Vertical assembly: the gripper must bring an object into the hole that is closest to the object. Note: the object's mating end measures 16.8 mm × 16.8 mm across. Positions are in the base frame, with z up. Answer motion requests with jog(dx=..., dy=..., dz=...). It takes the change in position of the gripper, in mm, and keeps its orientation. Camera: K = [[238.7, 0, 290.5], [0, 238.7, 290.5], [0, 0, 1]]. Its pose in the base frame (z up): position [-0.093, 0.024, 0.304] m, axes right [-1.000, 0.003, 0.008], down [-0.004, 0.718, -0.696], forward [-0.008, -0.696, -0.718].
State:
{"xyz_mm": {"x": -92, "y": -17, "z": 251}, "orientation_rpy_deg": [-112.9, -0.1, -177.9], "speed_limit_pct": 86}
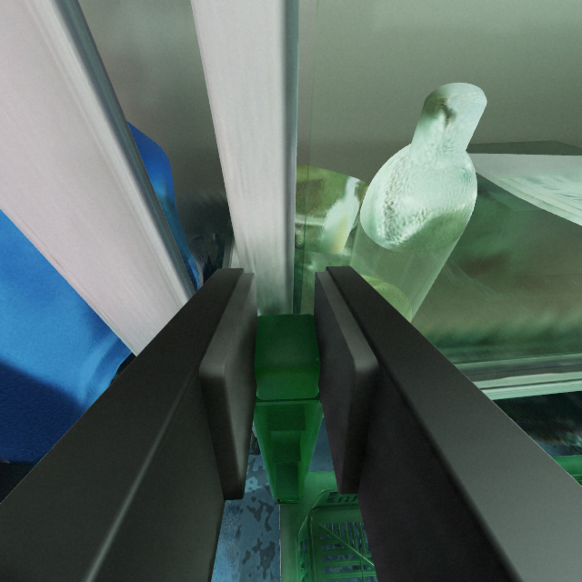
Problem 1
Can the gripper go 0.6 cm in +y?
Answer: jog(dx=0, dy=6, dz=0)
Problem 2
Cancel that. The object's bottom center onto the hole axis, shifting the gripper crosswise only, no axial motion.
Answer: jog(dx=-2, dy=0, dz=0)
